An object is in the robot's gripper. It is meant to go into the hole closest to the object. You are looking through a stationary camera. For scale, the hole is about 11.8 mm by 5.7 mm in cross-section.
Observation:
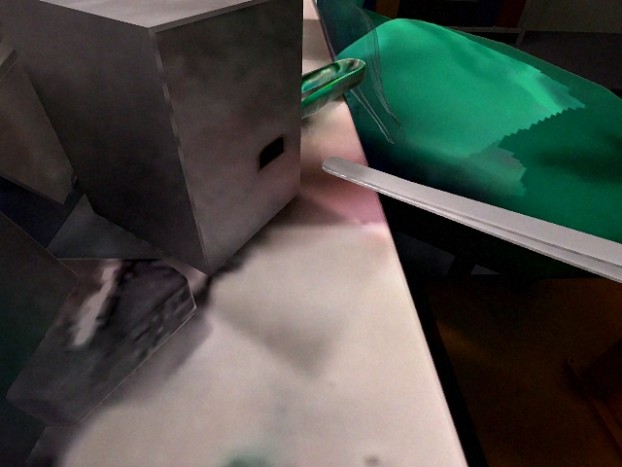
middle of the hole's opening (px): (271, 151)
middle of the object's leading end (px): (326, 162)
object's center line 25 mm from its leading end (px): (406, 188)
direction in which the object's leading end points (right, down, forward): [-0.85, -0.36, 0.38]
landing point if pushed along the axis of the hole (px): (291, 149)
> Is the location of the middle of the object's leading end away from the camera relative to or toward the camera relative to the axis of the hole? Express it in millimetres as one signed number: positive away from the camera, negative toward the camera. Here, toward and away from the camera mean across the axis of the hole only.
10.5
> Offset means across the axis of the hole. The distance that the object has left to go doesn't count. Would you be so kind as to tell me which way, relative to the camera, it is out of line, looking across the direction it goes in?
Away from the camera
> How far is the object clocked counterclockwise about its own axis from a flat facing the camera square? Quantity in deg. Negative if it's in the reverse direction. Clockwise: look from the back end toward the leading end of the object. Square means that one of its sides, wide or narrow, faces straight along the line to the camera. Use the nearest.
29
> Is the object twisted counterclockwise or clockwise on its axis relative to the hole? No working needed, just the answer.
clockwise
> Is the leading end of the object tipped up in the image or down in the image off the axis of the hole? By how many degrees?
1° down
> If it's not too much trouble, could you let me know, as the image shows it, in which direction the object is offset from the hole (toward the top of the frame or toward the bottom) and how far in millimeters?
Toward the top of the frame, 2.6 mm
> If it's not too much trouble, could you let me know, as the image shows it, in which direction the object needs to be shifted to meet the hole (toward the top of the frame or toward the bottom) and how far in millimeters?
Toward the bottom of the frame, 2.6 mm
